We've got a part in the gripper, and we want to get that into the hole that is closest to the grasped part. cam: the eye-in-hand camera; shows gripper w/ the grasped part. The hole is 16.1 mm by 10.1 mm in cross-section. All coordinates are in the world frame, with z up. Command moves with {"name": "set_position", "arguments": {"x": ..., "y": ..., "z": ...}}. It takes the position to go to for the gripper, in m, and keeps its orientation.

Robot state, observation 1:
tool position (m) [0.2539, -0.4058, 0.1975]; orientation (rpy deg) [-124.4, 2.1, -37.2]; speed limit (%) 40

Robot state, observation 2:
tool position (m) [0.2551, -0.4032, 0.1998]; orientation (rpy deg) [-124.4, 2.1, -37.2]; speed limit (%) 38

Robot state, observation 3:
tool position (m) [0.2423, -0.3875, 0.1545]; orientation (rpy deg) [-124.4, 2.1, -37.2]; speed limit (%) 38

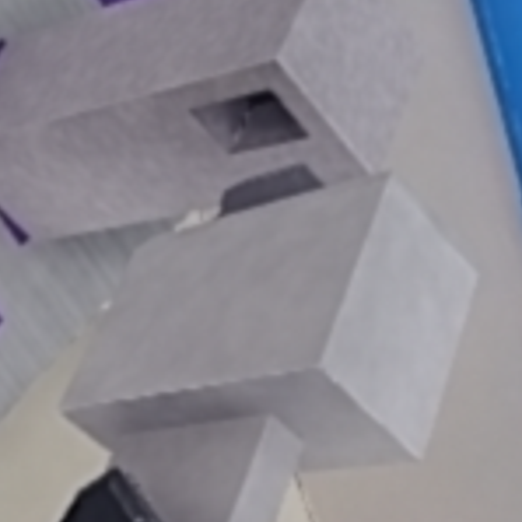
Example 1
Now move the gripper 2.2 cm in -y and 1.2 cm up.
{"name": "set_position", "arguments": {"x": 0.2423, "y": -0.4095, "z": 0.1665}}
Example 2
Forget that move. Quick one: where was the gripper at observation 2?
[0.2551, -0.4032, 0.1998]
